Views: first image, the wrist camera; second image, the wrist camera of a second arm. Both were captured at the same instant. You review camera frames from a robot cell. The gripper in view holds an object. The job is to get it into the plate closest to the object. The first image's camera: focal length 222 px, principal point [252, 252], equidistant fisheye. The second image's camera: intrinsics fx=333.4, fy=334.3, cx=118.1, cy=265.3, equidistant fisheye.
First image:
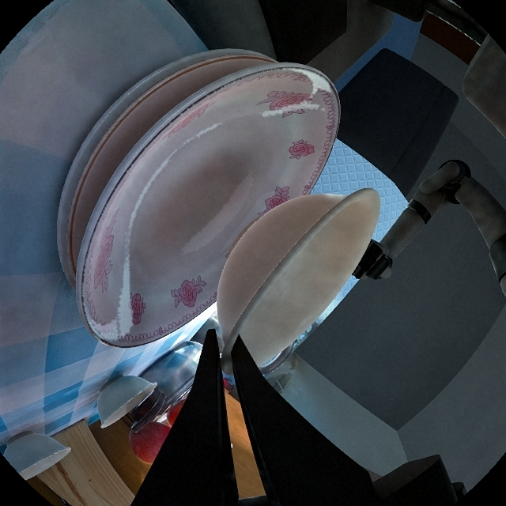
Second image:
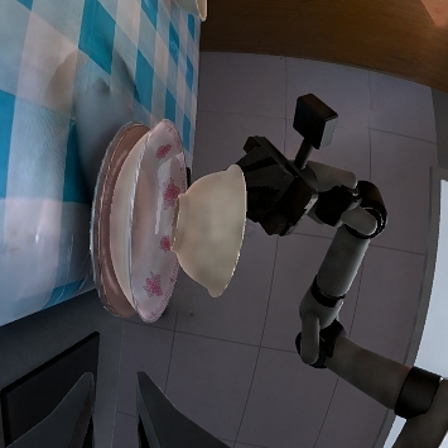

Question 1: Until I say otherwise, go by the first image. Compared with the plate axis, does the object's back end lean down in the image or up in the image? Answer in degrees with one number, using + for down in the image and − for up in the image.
-1.0

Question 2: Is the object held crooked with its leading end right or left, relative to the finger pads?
left

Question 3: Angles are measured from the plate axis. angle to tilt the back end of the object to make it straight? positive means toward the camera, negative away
-19.1°

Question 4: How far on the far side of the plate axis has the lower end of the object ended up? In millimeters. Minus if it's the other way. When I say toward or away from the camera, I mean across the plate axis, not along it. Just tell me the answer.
9.6

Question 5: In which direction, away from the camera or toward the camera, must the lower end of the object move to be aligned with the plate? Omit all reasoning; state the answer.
toward

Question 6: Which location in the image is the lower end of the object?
[259, 248]

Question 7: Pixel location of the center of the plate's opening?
[240, 236]

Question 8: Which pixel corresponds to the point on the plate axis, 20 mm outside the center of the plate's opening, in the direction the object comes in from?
[268, 259]

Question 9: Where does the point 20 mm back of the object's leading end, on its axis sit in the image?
[284, 268]

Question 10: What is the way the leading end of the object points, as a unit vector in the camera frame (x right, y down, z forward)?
[-0.65, -0.56, 0.52]

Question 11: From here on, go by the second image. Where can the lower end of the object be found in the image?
[175, 222]

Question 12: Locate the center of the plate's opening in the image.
[166, 220]

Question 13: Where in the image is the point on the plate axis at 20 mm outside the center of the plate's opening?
[188, 222]

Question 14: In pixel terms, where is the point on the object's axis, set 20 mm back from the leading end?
[198, 226]

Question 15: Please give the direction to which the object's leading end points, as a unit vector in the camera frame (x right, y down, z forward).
[-0.99, -0.15, 0.05]

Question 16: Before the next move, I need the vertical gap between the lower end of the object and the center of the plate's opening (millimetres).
10.5 mm

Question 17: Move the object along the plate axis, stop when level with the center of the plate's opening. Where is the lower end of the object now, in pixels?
[163, 221]

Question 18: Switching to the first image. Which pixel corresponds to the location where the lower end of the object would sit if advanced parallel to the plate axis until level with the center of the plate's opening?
[246, 237]

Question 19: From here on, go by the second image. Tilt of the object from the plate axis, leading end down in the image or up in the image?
up
